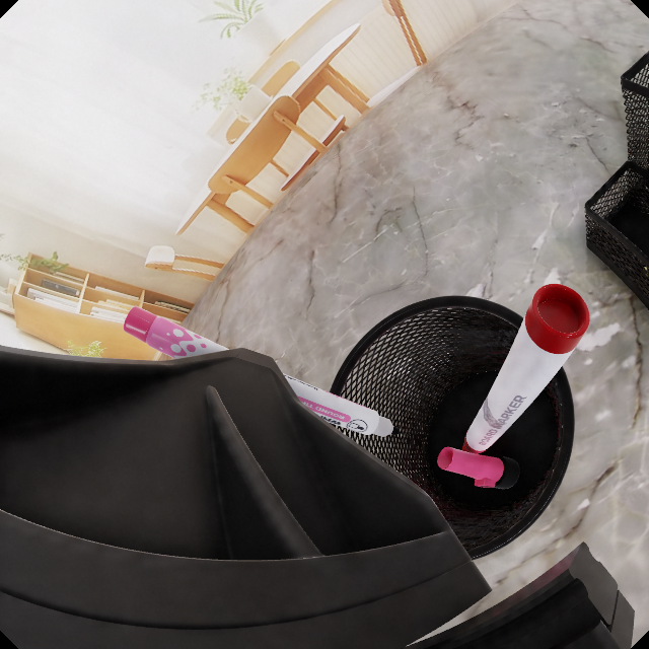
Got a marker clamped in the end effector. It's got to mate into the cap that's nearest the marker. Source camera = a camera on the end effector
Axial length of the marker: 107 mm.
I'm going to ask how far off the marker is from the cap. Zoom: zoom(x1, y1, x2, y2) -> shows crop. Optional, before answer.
zoom(320, 370, 480, 530)
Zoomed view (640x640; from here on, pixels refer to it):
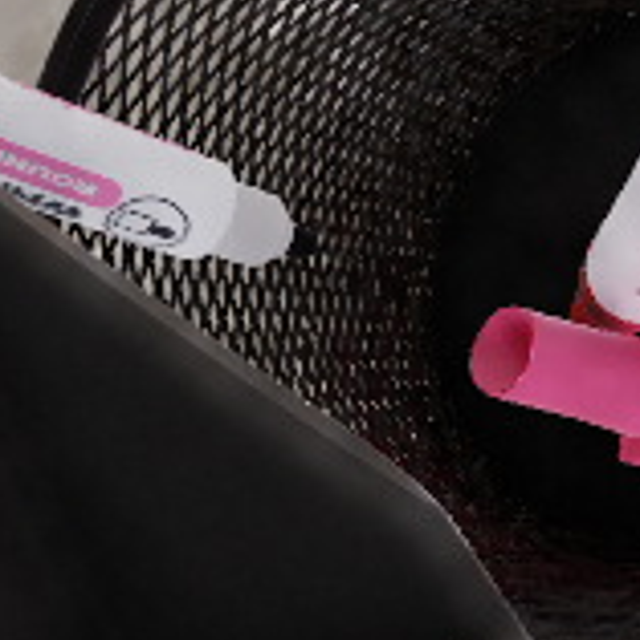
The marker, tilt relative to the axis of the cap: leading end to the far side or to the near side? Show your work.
If it were straight, the marker would be seen about 58° from end-on
It's seen about 50° from end-on
Its back end leans 58 - 50 = 8° to the near side, so its leading end points to the far side
So: Far side
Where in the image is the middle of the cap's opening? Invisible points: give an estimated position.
(501, 350)
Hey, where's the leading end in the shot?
(319, 250)
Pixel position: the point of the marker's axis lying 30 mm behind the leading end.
(72, 163)
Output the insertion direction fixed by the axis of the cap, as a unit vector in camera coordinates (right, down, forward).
[0.89, 0.41, 0.19]
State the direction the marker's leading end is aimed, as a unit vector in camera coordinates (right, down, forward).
[0.85, 0.43, 0.32]
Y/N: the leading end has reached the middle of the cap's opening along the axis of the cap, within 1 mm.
No
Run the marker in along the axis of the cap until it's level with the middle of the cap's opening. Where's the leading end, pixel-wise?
(517, 313)
